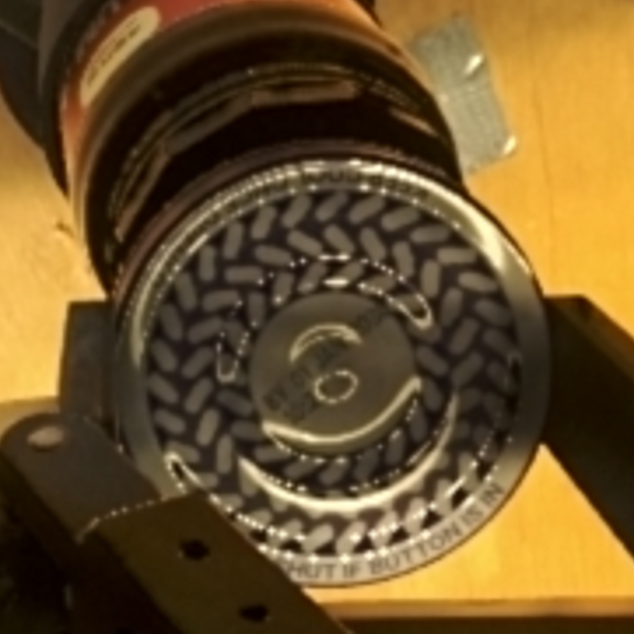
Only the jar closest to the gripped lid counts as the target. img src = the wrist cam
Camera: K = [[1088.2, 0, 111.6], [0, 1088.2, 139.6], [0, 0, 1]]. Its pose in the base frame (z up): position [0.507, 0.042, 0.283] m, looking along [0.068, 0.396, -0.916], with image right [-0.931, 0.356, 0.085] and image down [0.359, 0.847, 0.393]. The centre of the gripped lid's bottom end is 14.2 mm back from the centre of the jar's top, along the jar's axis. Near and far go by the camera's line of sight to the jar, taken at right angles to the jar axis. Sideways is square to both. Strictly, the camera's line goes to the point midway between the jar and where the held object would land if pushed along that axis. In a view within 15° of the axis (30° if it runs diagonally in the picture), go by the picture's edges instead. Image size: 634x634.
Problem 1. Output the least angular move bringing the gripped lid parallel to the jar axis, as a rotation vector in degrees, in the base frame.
[-18, 2, 0]
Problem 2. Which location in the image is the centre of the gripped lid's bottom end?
(320, 356)
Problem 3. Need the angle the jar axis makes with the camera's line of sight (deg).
33°
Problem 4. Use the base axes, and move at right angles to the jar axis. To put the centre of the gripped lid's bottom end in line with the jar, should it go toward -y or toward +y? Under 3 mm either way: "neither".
-y
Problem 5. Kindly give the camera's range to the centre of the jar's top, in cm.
17.9 cm
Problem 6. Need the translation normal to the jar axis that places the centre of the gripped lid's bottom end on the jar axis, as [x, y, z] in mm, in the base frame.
[-2.6, -6.6, 0.0]
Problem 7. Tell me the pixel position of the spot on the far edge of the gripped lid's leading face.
(412, 541)
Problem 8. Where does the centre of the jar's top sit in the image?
(301, 268)
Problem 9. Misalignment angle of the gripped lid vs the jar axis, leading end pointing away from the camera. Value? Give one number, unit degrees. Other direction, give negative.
17
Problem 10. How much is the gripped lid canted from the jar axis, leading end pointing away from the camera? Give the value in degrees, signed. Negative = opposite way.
17
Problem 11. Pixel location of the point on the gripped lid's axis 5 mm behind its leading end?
(327, 366)
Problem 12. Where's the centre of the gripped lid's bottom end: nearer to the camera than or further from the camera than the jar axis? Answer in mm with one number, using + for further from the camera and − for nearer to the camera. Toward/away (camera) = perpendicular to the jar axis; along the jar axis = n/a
6.4
